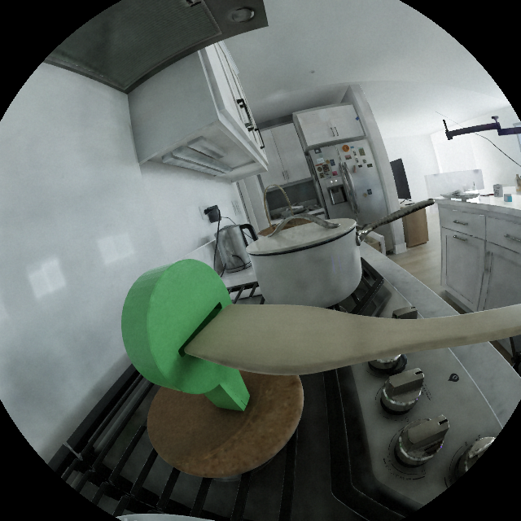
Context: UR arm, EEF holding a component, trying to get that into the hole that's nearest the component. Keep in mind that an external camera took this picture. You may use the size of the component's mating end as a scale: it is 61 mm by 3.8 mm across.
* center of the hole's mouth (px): [203, 326]
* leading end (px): [207, 325]
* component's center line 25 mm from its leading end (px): [236, 330]
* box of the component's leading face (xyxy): [182, 304, 227, 350]
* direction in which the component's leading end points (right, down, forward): [-0.90, 0.05, 0.43]
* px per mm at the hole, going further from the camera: 0.8
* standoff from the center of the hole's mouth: 4.3 mm
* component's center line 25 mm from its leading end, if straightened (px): [237, 323]
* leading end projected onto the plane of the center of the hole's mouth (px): [202, 325]

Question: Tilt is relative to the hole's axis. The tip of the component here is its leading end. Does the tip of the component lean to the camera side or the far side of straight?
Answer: It leans to the far side, by 2°.

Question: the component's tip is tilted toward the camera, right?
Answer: no

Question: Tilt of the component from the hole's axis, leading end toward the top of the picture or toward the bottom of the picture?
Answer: up

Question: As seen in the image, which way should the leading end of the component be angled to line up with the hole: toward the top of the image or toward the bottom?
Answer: bottom

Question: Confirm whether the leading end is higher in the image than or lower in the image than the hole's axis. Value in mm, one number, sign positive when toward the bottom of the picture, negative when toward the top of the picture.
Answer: -0.5
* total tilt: 10°
